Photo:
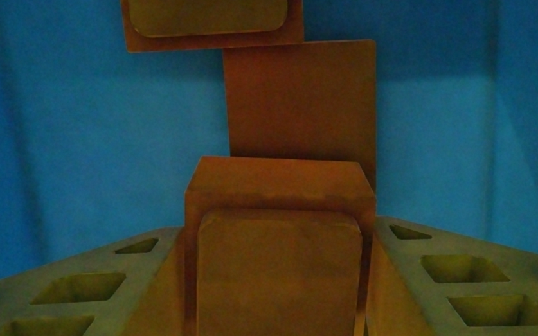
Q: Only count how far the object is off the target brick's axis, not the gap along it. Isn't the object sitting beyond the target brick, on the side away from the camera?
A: Yes
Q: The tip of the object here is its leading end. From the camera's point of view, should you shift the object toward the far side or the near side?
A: The near side
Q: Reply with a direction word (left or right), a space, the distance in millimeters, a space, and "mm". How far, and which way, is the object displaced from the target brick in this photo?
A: left 6.0 mm
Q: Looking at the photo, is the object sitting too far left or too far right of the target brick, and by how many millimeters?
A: Too far left, 6.0 mm
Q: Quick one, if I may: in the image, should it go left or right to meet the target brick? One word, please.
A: right
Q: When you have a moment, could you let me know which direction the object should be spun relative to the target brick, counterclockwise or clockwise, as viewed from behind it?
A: Counterclockwise
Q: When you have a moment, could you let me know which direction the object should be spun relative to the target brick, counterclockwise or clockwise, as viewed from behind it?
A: Counterclockwise
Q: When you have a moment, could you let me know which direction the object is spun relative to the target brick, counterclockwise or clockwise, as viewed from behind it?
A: Clockwise
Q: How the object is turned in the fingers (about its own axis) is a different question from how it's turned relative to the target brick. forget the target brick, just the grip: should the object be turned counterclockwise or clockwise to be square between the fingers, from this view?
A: counterclockwise
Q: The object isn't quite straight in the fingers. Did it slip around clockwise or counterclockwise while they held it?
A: It slipped around clockwise, 4.9 degrees.
